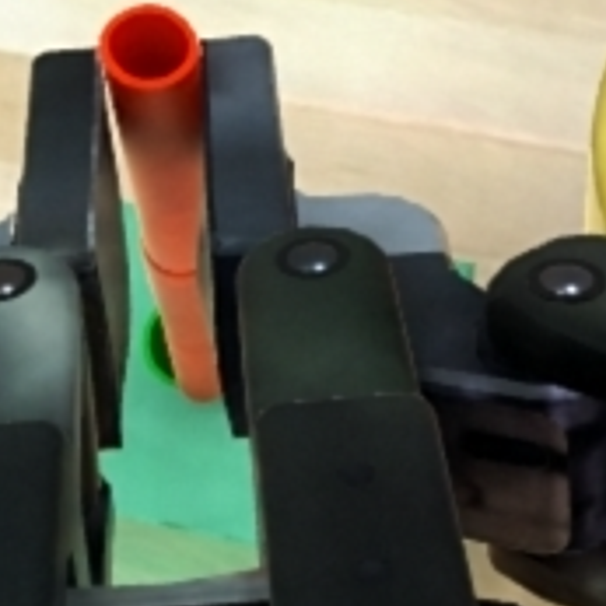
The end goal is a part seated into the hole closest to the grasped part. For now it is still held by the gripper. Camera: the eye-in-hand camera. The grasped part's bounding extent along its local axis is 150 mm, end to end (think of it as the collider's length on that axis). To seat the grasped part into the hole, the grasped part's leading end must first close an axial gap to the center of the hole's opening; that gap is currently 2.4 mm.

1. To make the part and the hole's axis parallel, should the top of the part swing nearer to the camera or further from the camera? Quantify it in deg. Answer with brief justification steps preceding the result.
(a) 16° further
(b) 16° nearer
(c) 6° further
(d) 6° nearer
If it were straight, the part would be seen about 27° from end-on
It's seen about 11° from end-on
Its top leans 27 - 11 = 16° nearer to the camera, so its lower end points further from the camera
Answer: a
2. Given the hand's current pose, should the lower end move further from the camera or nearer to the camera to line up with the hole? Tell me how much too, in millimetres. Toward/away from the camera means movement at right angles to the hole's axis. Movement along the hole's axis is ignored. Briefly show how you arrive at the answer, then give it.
Lower end at [204, 372], hole at [194, 339]
Gap along the axis ≈ 2.4 mm
Pushed straight in, it lands at [205, 378]
Its miss has a component of 41.0 px nearer to the camera
Scale that way ≈ 5.51 px/mm
Offset = 41.0 / 5.51 = 7.4 mm
Answer: further, 7.4 mm
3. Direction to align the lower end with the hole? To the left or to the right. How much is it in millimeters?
left, 0.3 mm
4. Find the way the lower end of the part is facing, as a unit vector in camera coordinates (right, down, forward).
[0.05, 0.29, 0.96]
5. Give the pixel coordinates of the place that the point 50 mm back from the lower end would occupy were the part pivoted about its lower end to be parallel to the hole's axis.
[168, 214]
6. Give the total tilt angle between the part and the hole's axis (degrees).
15°
